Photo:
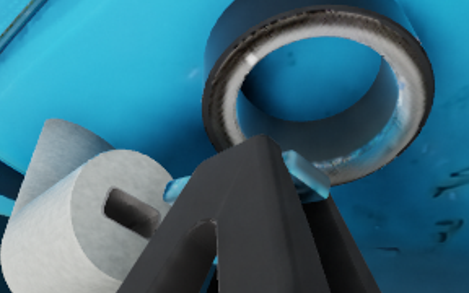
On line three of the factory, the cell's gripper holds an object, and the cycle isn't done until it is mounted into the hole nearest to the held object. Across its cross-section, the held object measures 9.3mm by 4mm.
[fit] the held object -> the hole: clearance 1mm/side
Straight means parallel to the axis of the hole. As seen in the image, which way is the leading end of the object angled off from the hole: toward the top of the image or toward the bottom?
top
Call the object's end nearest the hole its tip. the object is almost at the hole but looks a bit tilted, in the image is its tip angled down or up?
its tip is angled up.
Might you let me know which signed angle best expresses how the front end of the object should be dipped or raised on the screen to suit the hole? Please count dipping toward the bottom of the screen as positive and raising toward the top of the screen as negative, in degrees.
+9.7°
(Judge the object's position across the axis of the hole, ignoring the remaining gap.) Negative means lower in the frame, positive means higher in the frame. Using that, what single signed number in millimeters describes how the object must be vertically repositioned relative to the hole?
+2.5 mm
